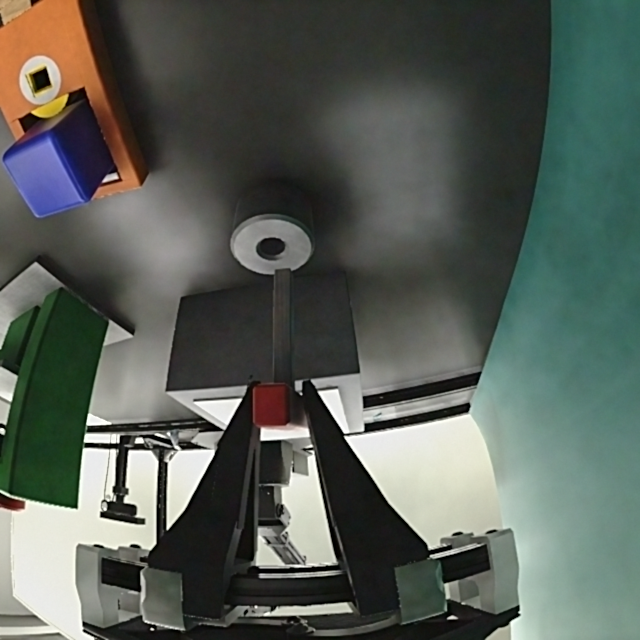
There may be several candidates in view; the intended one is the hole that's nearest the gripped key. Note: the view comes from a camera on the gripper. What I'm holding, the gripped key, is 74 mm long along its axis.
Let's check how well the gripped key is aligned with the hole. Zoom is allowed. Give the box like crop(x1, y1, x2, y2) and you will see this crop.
crop(230, 200, 350, 320)
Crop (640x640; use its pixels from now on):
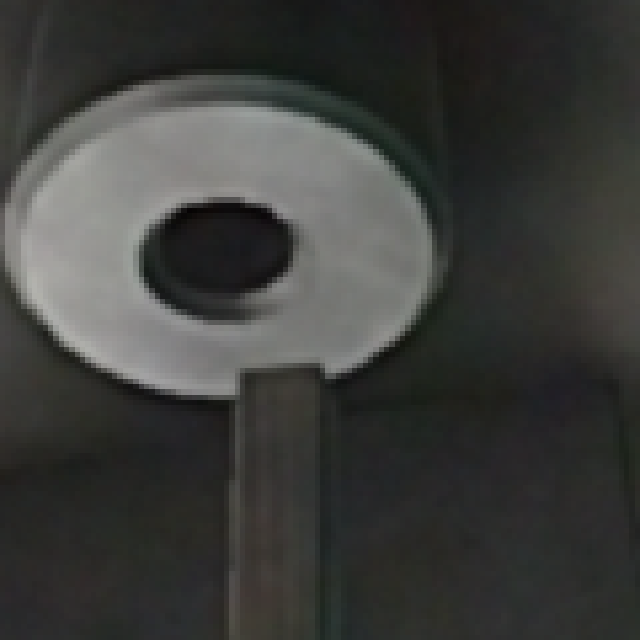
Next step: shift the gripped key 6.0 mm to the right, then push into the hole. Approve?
No. That move goes the wrong way. Swing the gripped key's rear end 11° toward the viewer, pivoting on its leading end. Move the gripped key 6.0 mm to the left. Then guide it straight in.
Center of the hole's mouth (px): [226, 262]
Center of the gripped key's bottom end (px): [287, 383]
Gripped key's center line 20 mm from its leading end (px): [287, 584]
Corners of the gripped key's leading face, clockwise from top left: [234, 366], [321, 356], [339, 398], [256, 408]
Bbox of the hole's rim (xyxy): [142, 201, 310, 319]
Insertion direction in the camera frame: [-0.07, -0.84, 0.54]
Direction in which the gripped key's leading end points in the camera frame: [-0.04, -0.93, 0.36]
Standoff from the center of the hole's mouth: 15.7 mm
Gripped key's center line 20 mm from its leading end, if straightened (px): [289, 561]
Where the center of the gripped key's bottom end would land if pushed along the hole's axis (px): [287, 261]
